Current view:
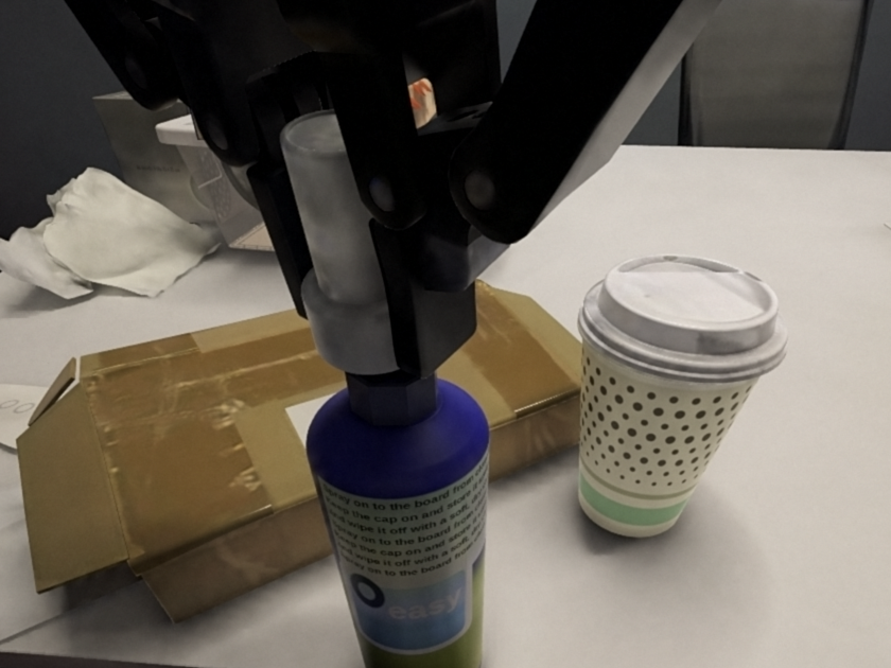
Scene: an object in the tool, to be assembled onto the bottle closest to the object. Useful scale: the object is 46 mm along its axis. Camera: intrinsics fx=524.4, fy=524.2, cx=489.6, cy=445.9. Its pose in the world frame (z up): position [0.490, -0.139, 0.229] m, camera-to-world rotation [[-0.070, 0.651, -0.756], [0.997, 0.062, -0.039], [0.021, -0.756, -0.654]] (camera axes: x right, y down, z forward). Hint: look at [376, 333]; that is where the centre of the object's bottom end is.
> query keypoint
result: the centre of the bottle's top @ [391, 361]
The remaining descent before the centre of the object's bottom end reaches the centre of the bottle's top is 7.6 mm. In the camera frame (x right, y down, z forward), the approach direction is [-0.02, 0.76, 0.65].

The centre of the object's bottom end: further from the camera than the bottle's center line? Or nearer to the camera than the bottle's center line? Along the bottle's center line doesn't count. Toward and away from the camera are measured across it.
further

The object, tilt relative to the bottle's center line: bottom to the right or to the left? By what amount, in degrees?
3° right

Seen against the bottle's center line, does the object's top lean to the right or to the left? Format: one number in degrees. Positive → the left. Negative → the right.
3

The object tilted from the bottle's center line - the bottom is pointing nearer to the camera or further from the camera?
further

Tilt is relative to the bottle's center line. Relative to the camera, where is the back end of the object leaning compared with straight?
Toward the camera

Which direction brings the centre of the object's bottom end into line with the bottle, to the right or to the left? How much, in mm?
2.9 mm right

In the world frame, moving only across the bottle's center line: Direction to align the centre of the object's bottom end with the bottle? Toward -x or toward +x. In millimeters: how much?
0.1 mm +x

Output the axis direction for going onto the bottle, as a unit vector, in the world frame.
[0.00, 0.00, -1.00]

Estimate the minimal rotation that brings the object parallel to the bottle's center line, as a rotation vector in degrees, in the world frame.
[0, -12, 0]

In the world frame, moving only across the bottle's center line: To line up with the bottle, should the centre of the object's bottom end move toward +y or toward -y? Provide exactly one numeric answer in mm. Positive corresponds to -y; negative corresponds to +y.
-3.0

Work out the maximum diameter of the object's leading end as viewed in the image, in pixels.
121

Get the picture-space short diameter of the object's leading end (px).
78

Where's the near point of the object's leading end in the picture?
[381, 375]

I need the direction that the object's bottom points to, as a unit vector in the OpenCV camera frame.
[-0.01, 0.61, 0.79]

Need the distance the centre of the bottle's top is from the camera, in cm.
13.6 cm

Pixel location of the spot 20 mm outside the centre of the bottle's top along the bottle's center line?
[382, 285]

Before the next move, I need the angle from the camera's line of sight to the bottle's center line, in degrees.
59

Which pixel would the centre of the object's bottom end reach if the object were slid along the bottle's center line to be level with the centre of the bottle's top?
[379, 360]

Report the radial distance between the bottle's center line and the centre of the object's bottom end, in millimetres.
3.0
